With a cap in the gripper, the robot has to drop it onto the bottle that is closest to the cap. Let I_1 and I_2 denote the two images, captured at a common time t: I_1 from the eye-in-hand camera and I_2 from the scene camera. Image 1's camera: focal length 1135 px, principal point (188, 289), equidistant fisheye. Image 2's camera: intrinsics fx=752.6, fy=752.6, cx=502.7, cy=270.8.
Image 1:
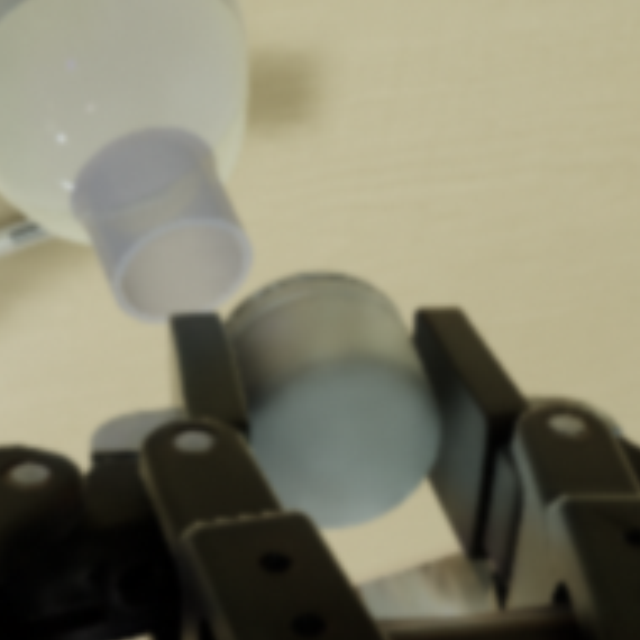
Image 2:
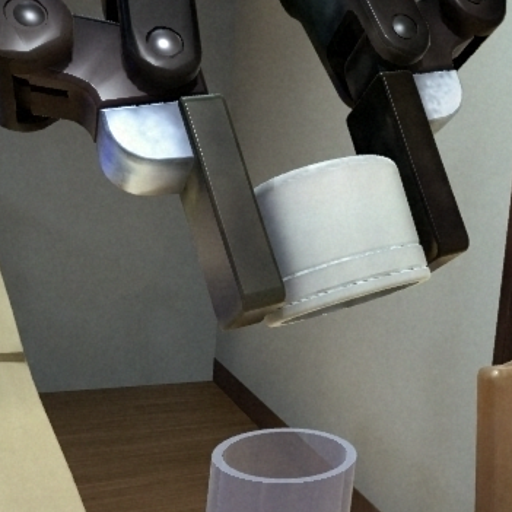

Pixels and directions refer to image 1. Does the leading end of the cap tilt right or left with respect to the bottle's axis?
Right
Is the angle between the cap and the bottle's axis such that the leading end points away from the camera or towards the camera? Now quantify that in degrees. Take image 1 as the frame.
25.1 degrees away
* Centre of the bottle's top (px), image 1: (184, 273)
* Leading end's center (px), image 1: (309, 361)
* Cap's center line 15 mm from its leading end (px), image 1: (326, 411)
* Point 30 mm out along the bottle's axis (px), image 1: (244, 409)
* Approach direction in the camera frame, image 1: [-0.31, -0.70, 0.65]
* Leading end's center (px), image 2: (351, 303)
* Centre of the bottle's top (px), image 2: (286, 452)
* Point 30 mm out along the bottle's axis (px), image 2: (299, 287)
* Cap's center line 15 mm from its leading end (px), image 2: (328, 226)
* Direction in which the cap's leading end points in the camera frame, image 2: [0.30, 0.95, -0.03]
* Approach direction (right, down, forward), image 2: [-0.11, 0.98, 0.14]
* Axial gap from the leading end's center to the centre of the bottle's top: 26 mm
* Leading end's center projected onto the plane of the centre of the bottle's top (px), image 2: (340, 437)
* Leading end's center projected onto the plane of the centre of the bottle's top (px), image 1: (250, 245)
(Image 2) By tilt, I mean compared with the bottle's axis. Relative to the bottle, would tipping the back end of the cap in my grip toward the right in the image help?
Yes
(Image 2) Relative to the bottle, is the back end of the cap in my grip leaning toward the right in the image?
No
